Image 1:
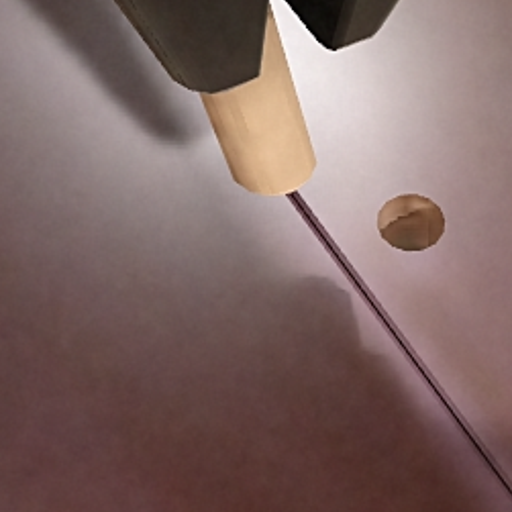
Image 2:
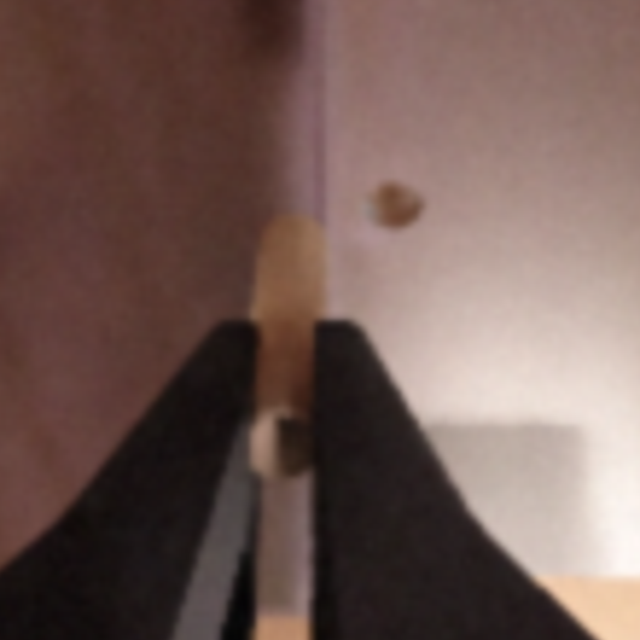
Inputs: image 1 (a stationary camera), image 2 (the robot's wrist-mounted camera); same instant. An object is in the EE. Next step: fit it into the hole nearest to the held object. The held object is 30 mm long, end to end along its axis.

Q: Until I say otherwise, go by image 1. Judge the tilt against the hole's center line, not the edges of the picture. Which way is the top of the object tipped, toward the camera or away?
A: away
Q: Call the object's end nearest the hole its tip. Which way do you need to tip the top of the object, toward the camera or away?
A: toward
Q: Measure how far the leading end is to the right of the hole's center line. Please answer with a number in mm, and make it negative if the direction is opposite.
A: -9.2
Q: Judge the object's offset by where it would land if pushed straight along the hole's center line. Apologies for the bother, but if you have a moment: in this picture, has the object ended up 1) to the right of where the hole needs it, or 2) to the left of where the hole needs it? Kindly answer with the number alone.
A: 2
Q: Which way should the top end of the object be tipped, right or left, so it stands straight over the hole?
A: It should be tipped right.
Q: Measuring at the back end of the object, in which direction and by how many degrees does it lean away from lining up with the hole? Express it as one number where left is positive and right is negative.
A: +5°
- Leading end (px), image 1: [276, 171]
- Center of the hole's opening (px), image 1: [411, 222]
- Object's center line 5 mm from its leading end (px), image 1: [258, 121]
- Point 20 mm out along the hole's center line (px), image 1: [411, 87]
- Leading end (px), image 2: [294, 240]
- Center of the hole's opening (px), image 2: [392, 206]
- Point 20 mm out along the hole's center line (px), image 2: [394, 369]
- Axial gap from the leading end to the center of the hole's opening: 9.6 mm
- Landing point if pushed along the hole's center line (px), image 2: [300, 168]
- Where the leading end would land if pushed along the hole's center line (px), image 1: [290, 230]
